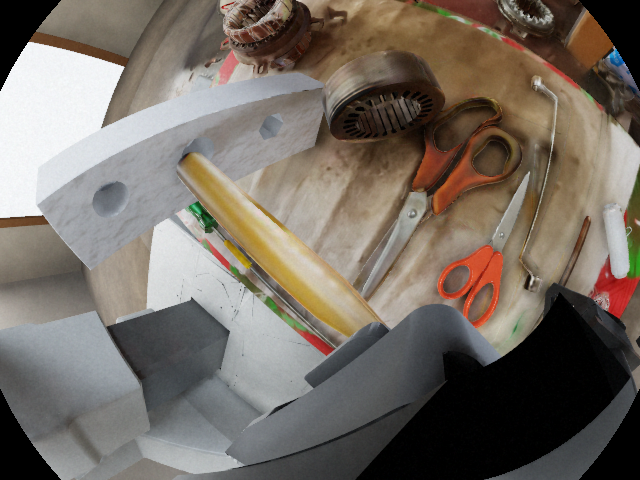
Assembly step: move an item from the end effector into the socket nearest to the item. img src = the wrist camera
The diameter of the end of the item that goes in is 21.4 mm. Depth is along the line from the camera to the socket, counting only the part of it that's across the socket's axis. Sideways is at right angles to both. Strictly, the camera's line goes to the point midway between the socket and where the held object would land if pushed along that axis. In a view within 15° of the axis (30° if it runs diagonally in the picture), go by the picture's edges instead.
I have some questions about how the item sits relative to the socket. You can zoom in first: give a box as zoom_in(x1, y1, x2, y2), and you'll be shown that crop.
zoom_in(120, 110, 270, 260)
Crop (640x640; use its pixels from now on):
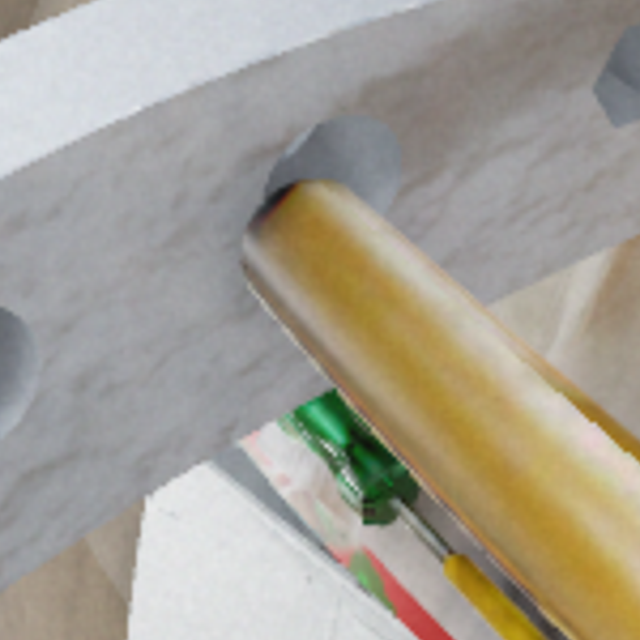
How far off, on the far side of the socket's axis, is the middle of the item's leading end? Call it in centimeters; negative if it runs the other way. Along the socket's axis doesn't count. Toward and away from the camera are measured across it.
-0.58
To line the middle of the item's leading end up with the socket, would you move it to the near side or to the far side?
Far side
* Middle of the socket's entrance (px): (333,189)
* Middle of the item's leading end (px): (292,230)
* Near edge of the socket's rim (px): (292,142)
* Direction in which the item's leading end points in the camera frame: [-0.73, -0.64, 0.23]
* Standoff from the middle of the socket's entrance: 0.70 cm
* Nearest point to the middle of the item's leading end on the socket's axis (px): (353,209)
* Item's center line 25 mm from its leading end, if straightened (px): (369,317)
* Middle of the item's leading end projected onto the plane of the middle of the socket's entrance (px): (274,209)
